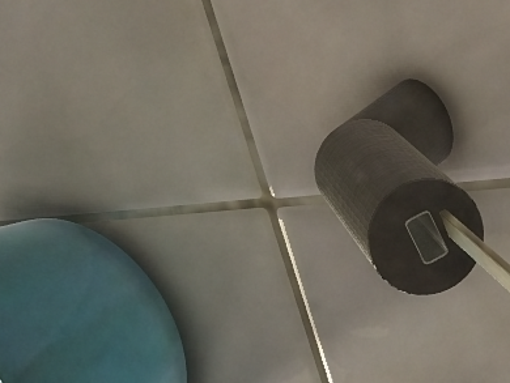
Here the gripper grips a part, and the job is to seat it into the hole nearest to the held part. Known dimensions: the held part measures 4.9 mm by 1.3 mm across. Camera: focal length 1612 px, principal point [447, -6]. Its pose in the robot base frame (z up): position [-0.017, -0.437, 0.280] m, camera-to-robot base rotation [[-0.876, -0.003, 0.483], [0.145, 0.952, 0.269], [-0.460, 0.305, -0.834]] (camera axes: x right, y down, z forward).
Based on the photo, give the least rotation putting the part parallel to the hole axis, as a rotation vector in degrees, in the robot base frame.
[2, 3, 2]
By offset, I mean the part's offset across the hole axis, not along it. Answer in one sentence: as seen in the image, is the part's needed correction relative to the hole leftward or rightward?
Its needed correction is leftward.
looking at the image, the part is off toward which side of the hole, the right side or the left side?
the right side
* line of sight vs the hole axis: 18°
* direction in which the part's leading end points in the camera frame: [-0.29, -0.12, 0.95]
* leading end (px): [447, 223]
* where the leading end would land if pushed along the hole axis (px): [445, 220]
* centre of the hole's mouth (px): [426, 237]
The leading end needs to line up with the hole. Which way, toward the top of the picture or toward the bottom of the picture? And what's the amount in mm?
down, 3 mm
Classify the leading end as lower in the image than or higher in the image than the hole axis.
higher
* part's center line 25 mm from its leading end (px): [495, 265]
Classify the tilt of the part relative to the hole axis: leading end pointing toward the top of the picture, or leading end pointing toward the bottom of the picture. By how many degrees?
up, 2°
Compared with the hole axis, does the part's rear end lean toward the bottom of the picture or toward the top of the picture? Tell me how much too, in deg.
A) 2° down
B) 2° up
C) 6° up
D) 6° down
A
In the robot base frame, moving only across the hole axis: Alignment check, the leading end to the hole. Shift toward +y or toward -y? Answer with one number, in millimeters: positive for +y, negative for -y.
2
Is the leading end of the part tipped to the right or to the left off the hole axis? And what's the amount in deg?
left, 4°
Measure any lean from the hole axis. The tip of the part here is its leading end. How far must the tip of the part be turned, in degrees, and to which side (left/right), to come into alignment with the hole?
4 degrees, right
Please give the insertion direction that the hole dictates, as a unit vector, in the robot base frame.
[0.67, 0.14, -0.73]
